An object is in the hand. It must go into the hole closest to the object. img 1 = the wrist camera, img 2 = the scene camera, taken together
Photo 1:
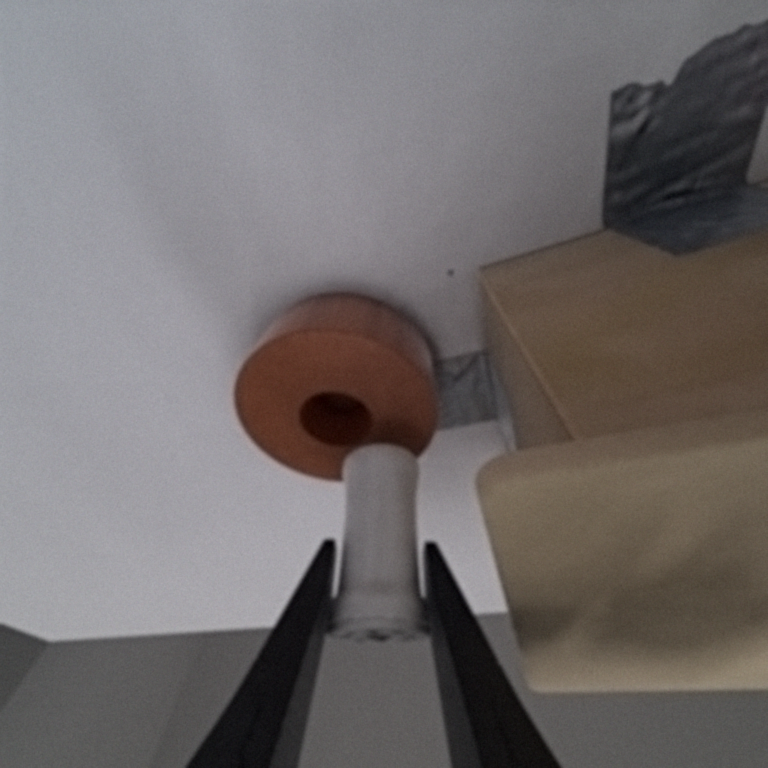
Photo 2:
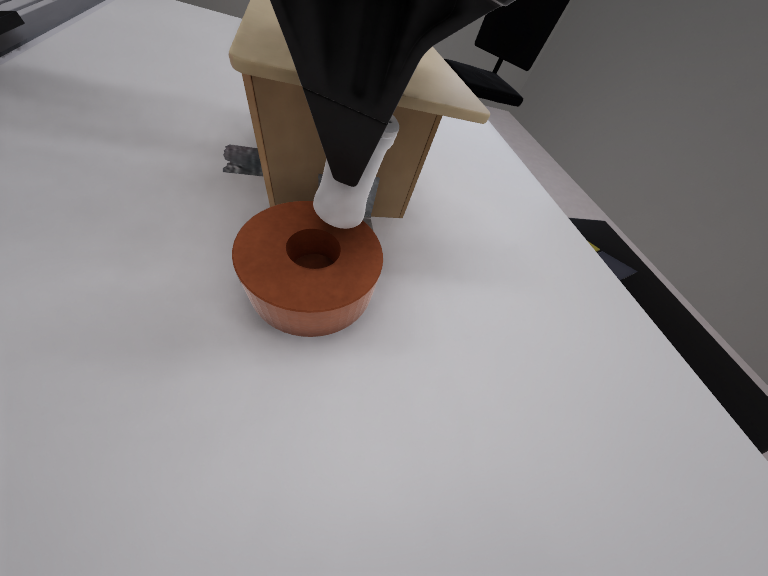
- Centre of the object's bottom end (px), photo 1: (381, 464)
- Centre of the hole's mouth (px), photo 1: (336, 420)
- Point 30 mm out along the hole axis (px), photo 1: (322, 479)
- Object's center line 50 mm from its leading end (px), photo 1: (378, 613)
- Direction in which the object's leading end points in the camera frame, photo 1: [0.01, -0.71, 0.71]
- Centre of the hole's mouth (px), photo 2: (314, 247)
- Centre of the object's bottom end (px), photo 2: (338, 211)
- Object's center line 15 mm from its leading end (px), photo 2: (344, 190)
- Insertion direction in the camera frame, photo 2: [-0.23, 0.52, 0.82]
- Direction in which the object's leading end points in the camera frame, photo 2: [-0.38, 0.51, 0.77]
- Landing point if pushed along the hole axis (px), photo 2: (337, 229)
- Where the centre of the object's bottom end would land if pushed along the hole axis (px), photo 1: (383, 437)
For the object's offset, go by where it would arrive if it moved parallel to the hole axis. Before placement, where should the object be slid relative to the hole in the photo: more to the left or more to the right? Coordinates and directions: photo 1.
It should be slid more to the left.
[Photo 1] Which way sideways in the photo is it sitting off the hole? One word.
right
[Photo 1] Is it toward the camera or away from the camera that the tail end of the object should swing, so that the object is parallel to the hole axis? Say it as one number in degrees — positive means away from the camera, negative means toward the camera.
-8
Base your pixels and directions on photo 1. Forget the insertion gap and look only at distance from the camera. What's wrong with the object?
Too far from the camera.
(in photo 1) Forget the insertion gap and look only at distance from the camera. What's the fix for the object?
Move it toward the camera.
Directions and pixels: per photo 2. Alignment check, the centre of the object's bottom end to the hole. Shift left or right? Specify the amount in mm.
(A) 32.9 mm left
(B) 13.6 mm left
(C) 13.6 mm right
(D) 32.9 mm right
B
